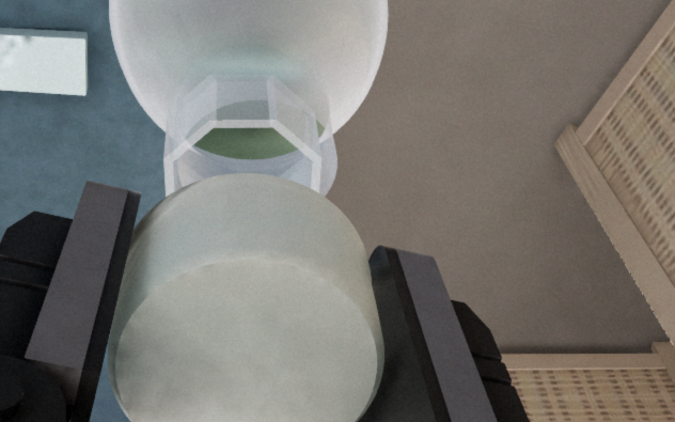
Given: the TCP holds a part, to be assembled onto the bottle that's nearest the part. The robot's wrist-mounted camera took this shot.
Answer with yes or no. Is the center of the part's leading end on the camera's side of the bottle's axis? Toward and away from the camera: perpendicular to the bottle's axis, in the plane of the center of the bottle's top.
Yes
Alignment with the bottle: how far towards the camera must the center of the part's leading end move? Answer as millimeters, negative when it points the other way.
-7.5
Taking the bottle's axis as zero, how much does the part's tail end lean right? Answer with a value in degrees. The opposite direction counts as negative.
0
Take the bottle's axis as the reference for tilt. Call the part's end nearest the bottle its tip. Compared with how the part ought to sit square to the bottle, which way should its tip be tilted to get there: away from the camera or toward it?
Toward it
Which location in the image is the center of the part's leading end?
(244, 285)
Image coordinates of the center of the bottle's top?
(243, 184)
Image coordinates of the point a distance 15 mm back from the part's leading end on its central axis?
(246, 360)
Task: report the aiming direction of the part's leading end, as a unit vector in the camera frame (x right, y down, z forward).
[-0.04, -0.44, 0.90]
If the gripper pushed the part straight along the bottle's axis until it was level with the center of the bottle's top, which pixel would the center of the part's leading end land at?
(240, 145)
